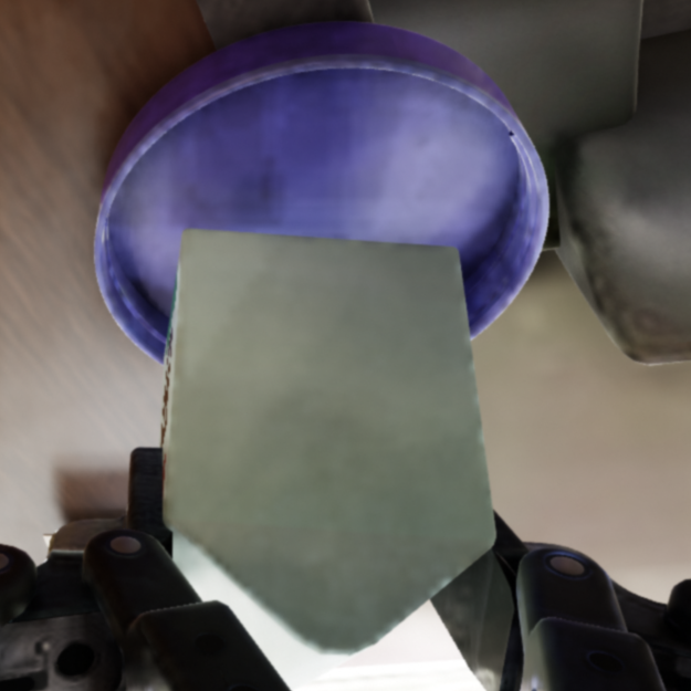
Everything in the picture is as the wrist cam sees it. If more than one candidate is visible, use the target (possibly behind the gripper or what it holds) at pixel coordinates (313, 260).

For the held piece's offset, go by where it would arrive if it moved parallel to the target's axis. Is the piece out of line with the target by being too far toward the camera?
No
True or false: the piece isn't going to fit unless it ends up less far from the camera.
True
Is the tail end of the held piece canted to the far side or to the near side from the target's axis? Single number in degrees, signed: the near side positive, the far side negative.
-14
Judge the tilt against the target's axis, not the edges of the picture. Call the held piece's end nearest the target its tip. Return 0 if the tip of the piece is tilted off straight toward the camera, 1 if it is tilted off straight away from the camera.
0
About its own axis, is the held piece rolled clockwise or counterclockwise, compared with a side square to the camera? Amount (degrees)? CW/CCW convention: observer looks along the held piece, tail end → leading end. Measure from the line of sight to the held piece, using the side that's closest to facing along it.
Clockwise, 12°
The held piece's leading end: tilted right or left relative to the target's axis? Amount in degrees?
Right, 5°
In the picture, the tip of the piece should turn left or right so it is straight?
left
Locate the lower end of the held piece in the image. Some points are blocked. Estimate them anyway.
x=293, y=305
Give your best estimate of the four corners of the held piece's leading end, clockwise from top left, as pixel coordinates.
x=181, y=224, x=459, y=244, x=380, y=367, x=164, y=352
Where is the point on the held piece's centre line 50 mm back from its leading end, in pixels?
x=300, y=543
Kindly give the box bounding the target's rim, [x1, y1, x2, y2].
[101, 64, 538, 395]
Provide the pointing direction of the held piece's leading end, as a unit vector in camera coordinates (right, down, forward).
[0.06, -0.88, 0.48]
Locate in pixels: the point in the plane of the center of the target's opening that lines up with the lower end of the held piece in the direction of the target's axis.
x=289, y=275
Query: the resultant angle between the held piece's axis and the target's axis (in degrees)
15°
